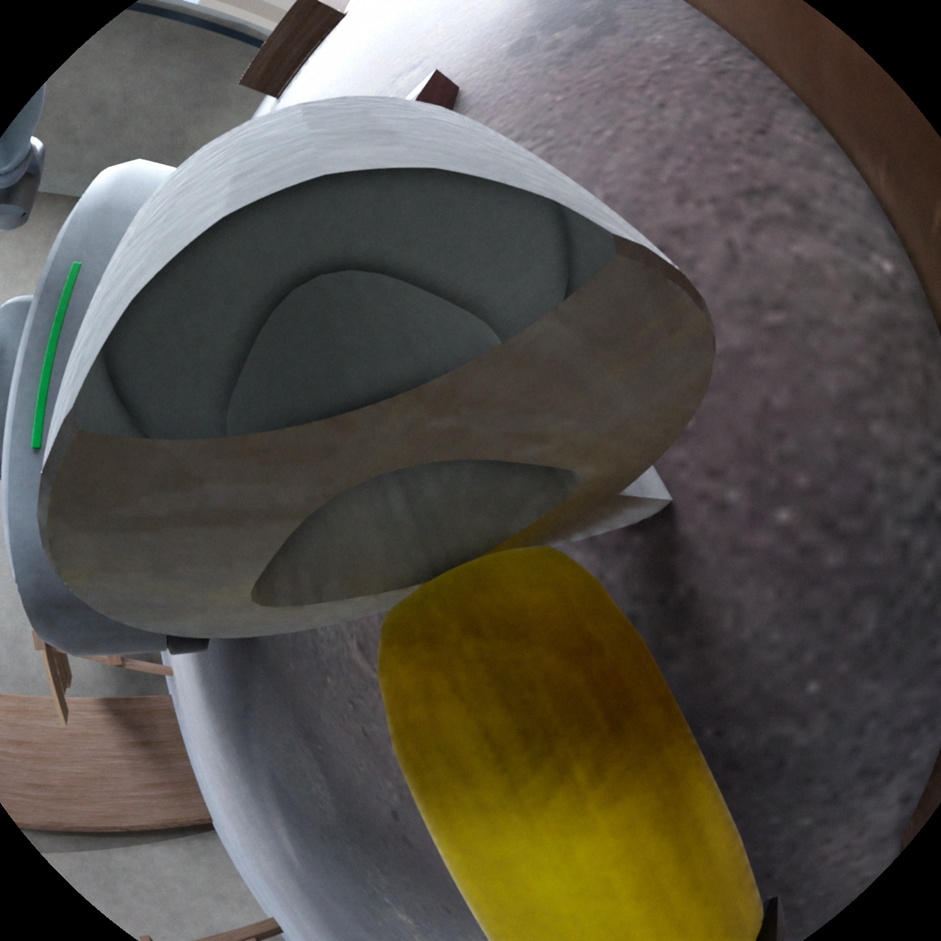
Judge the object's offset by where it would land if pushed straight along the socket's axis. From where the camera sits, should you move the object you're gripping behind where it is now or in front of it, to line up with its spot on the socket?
In front
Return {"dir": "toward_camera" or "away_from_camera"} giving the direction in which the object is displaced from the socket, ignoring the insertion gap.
{"dir": "away_from_camera"}
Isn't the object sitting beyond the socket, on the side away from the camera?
Yes
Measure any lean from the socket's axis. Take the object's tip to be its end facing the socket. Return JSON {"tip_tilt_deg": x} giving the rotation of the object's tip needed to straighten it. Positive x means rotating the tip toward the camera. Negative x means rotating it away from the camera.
{"tip_tilt_deg": 4}
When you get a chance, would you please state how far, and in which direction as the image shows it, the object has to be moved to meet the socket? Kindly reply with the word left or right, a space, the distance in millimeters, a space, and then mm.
left 4 mm
